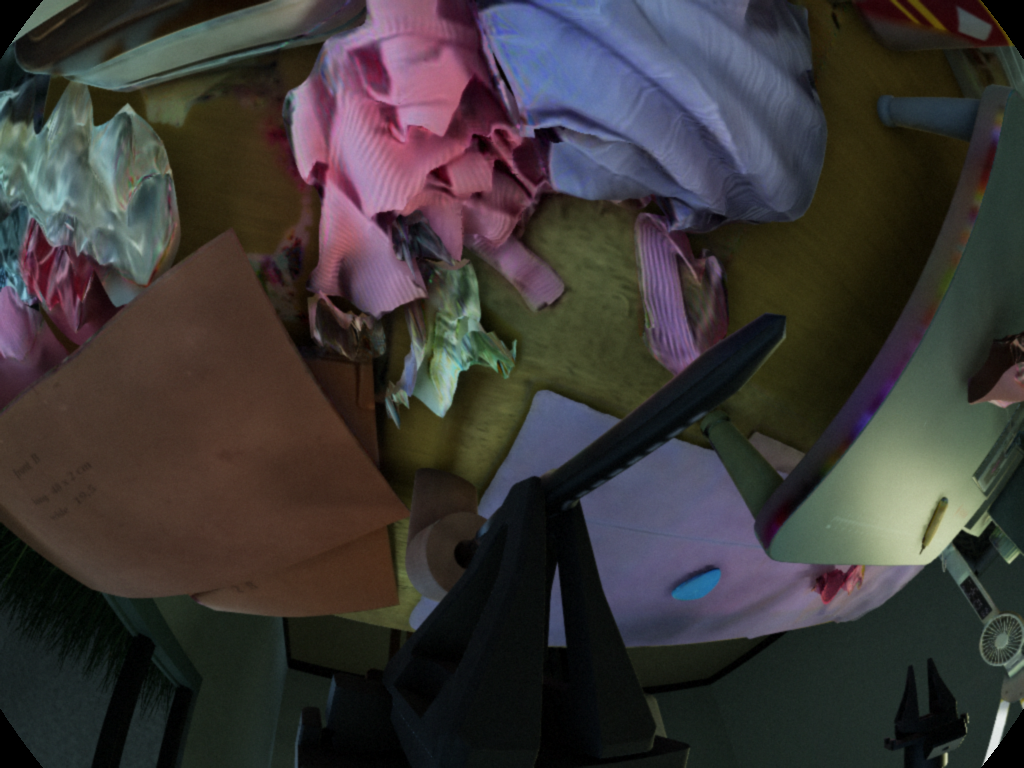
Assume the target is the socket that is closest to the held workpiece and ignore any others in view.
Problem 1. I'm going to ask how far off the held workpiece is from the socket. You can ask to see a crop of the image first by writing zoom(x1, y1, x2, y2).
zoom(430, 500, 530, 600)
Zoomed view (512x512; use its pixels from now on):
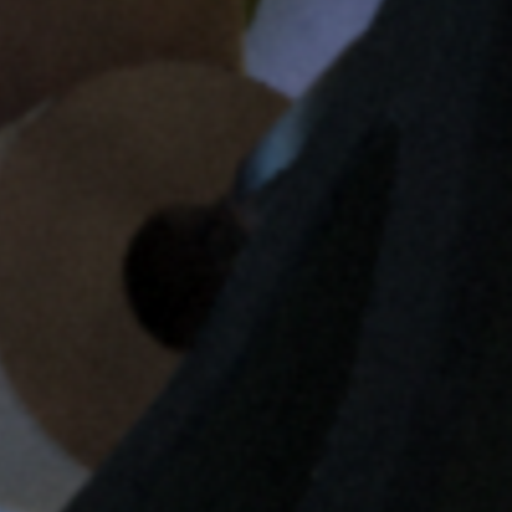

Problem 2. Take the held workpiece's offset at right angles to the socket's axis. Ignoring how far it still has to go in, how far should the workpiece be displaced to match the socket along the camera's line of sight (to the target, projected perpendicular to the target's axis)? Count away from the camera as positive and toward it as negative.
-2.7 mm

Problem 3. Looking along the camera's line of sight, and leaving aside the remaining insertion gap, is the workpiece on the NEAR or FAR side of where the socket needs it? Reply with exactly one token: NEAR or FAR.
FAR

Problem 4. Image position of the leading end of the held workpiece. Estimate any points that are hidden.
[227, 233]

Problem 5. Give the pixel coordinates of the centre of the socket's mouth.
[199, 281]

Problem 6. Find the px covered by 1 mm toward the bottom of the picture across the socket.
12.3

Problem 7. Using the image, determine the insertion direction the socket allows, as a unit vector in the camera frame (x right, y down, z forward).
[-0.50, 0.49, 0.72]

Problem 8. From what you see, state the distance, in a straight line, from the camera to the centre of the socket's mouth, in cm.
17.6 cm

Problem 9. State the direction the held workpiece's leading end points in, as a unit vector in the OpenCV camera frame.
[-0.46, 0.55, 0.69]

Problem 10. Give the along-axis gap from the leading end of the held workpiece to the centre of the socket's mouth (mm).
2.5 mm

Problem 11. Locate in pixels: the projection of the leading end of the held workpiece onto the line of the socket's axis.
[212, 276]

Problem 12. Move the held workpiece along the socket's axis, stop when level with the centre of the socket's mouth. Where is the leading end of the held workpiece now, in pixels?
[214, 238]

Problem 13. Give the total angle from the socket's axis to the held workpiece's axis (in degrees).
5°
